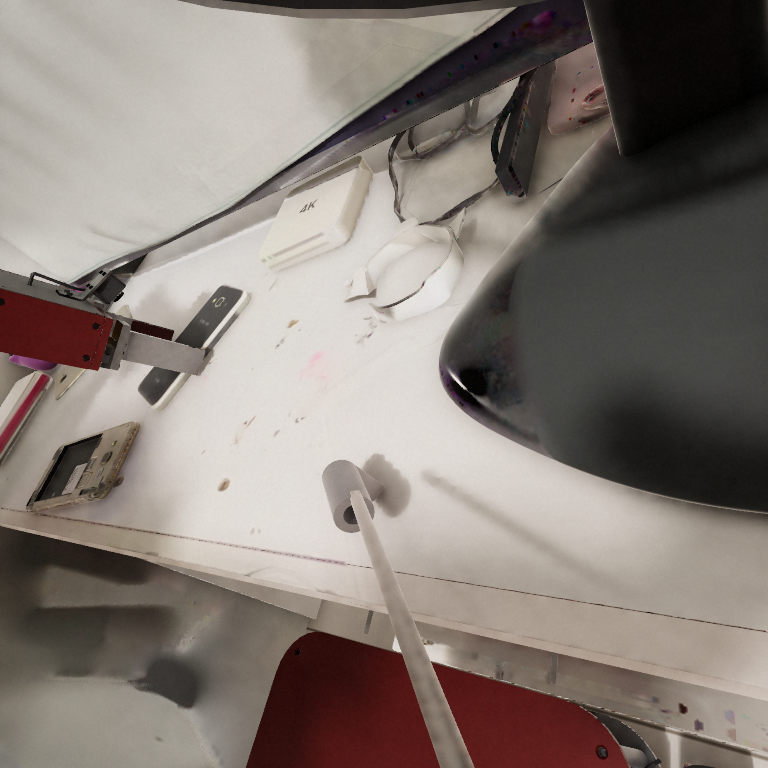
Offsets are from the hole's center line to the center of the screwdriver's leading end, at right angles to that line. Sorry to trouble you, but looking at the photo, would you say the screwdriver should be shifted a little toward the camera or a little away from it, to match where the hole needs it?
away

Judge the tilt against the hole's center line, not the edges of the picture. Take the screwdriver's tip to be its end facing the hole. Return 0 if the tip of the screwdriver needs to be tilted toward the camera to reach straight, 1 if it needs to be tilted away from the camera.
0

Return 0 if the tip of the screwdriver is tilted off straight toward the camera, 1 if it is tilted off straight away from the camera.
1
